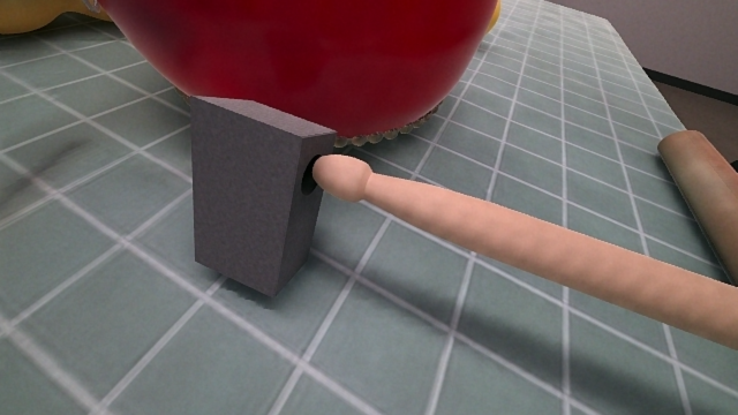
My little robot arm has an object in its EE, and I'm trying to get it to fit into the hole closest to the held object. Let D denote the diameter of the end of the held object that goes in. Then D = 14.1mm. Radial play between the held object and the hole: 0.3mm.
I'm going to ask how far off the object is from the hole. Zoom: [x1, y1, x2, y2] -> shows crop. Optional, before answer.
[240, 70, 440, 270]
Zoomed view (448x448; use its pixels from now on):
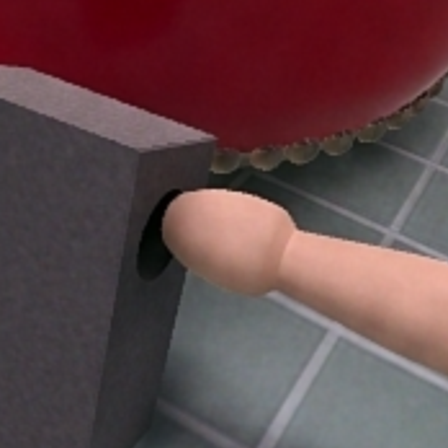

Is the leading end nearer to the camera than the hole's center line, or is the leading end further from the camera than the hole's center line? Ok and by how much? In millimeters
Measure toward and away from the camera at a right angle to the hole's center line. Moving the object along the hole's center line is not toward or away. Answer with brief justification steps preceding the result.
Leading end at [170, 217], hole at [163, 236]
Gap along the axis ≈ 0.7 mm
Pushed straight in, it lands at [166, 216]
Its miss has a component of 4.3 px nearer to the camera
Scale that way ≈ 2.62 px/mm
Offset = 4.3 / 2.62 = 1.6 mm
Final answer: nearer, 1.6 mm

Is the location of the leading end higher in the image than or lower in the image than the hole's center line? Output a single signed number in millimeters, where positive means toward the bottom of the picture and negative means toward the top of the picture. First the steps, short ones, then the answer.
Leading end at [170, 217], hole at [163, 236]
Gap along the axis ≈ 0.7 mm
Pushed straight in, it lands at [166, 216]
Its miss has a component of 19.4 px toward the top of the picture
Scale that way ≈ 6.73 px/mm
Offset = 19.4 / 6.73 = 2.9 mm
Final answer: -2.9

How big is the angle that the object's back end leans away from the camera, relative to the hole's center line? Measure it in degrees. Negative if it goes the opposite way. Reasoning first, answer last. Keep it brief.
If it were straight, the object would be seen about 68° from end-on
It's seen about 68° from end-on
Its back end leans 68 - 68 = 0°
Final answer: 0

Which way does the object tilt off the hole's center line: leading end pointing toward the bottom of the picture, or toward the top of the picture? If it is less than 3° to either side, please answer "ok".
ok

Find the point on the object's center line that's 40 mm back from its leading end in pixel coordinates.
[430, 313]

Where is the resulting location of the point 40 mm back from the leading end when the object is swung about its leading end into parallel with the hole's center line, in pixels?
[428, 318]
